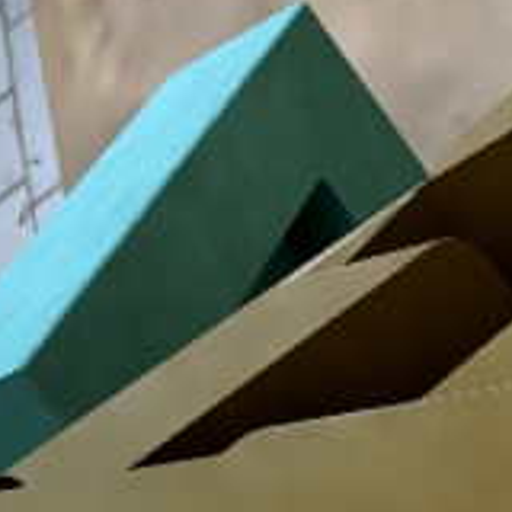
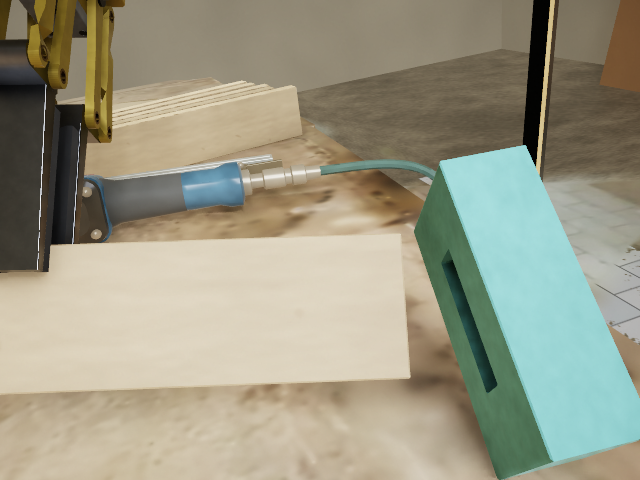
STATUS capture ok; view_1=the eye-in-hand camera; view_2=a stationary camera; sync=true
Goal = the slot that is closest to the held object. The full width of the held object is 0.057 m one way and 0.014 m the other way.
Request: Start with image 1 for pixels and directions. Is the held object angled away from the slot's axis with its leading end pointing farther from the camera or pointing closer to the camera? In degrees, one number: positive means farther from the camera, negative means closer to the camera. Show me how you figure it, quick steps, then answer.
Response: If it were straight, the held object would be seen about 57° from end-on
It's seen about 48° from end-on
Its tail end leans 57 - 48 = 9° closer to the camera, so its leading end points farther from the camera
Answer: 9

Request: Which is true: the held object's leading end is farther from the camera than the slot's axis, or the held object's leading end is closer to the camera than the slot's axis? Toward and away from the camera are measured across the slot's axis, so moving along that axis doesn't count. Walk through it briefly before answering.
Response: Image 1: leading end at (372, 270), slot at (290, 298)
Image 2: leading end at (403, 305), slot at (467, 319)
Let g be the gap along the axis, d the offset away from image 1's camera, and s the offset downward in image 1
s ≈ 1.2 mm
In image 1 it looks 13.3 mm out along the axis: 0.81 g + 0.59 d = 13.3
In image 2 it looks -10.9 mm across the axis (down is positive): 0.99 d - 0.13 s = -10.9
Solving: g = 24.3 mm, d = -10.9 mm
Answer: Closer

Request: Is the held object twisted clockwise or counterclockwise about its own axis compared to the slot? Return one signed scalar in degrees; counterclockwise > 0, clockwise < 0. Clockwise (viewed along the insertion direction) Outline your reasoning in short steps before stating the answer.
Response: Across its leading end, its midline runs from (353, 230) to (391, 311)
Matched to the slot, that would run from (348, 235) to (397, 305)
So it's rolled about 13° clockwise
Answer: -13

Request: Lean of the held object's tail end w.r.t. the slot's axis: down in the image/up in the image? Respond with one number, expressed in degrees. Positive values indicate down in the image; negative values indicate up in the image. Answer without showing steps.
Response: 6
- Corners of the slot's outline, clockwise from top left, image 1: (322, 175), (368, 239), (254, 441), (197, 370)
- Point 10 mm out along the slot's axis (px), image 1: (335, 279)
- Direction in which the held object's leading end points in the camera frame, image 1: [-0.69, 0.18, 0.70]
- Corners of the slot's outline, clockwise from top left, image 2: (448, 248), (497, 385), (487, 394), (441, 262)
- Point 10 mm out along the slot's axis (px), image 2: (443, 325)
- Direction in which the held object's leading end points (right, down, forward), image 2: [1.00, -0.03, 0.02]
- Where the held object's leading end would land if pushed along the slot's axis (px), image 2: (460, 293)
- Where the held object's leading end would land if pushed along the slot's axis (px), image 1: (257, 321)

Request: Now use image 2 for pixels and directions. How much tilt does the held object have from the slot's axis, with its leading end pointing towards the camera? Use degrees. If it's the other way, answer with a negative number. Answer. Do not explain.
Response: 5
